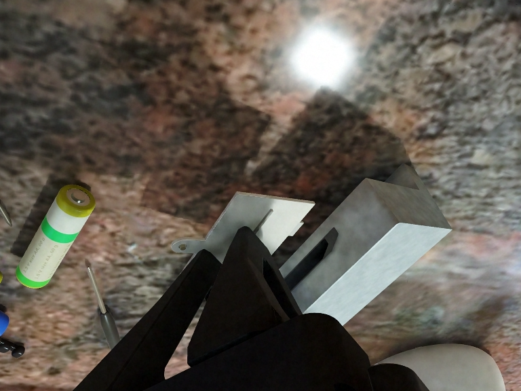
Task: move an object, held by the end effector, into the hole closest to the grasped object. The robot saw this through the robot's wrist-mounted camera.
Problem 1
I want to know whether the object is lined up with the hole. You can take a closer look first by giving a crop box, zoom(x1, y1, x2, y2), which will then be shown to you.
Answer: zoom(160, 121, 430, 391)
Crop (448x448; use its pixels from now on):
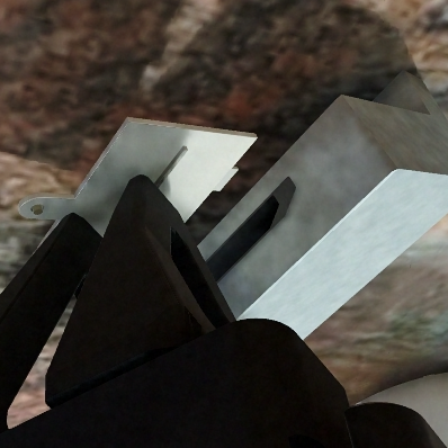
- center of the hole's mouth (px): (198, 285)
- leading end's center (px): (196, 216)
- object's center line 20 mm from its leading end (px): (121, 211)
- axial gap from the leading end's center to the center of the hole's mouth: 3.3 mm
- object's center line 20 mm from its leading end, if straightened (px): (132, 213)
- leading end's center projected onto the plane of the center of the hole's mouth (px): (206, 216)
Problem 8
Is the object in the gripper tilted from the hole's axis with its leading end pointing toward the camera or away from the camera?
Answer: toward
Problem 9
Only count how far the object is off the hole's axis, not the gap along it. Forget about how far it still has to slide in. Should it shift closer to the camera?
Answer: No
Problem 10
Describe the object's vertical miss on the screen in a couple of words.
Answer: Too far up
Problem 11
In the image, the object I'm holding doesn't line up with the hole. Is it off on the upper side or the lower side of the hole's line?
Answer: upper
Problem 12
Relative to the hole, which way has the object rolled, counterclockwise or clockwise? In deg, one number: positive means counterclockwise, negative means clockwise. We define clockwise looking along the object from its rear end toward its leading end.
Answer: -4
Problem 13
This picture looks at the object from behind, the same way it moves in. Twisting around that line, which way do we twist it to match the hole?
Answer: Counterclockwise.
